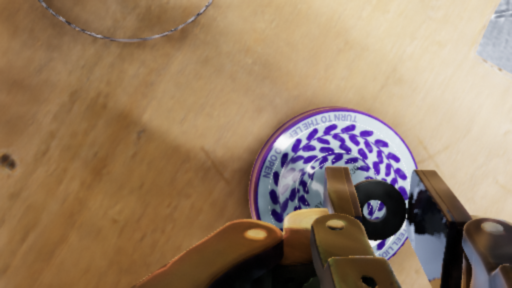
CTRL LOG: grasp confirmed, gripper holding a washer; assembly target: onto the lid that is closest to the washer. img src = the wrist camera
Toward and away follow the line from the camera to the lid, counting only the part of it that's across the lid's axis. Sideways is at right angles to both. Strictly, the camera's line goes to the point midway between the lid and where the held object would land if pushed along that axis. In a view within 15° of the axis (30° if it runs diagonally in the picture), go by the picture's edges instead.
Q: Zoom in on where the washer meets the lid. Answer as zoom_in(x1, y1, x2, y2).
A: zoom_in(270, 58, 500, 288)
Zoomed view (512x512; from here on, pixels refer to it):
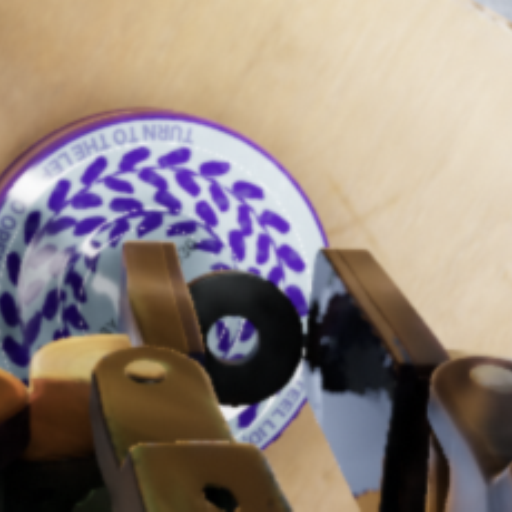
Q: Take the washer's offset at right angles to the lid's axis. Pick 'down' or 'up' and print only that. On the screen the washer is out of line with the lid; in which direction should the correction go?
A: down
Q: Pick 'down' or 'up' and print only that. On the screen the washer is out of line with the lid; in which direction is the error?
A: up
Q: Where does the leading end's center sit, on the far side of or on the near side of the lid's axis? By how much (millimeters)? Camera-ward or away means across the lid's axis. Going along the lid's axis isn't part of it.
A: Far side, 0.6 mm
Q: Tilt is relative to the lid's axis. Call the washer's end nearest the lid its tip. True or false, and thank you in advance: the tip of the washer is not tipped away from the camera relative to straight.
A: False
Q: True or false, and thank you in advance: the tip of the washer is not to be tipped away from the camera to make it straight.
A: True
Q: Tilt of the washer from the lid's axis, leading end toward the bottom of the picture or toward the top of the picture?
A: Up
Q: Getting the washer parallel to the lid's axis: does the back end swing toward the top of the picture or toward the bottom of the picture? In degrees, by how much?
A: Up, 11°
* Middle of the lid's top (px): (152, 302)
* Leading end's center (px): (230, 335)
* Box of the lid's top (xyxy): [5, 153, 293, 450]
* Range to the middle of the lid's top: 20.7 cm
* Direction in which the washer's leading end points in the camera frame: [0.05, -0.17, 0.98]
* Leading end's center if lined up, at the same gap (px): (225, 338)
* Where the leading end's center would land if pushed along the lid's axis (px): (156, 300)
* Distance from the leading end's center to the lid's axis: 0.9 mm
